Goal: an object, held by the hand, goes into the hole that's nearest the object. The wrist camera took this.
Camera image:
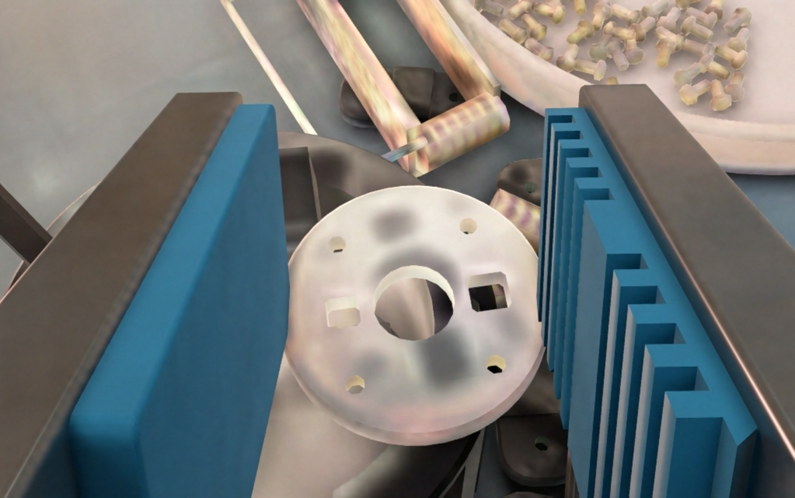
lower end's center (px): (414, 313)
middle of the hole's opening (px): (242, 328)
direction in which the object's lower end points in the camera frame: [0.03, 0.45, 0.89]
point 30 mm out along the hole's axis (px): (177, 138)
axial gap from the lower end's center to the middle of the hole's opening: 3 mm
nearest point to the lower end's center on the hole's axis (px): (238, 315)
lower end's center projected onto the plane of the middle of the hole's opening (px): (414, 326)
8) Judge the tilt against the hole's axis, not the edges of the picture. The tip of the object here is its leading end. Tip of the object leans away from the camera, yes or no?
Yes
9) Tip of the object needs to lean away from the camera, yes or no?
No
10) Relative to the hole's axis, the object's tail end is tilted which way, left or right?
left
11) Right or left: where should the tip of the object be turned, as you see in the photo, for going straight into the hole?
left
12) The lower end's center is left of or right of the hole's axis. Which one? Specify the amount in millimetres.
right, 17 mm
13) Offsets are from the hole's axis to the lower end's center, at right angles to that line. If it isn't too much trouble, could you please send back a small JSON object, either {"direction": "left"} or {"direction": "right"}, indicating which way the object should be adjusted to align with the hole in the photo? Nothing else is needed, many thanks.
{"direction": "left"}
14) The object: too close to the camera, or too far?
Too close
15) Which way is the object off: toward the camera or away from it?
Toward the camera, 3 mm.
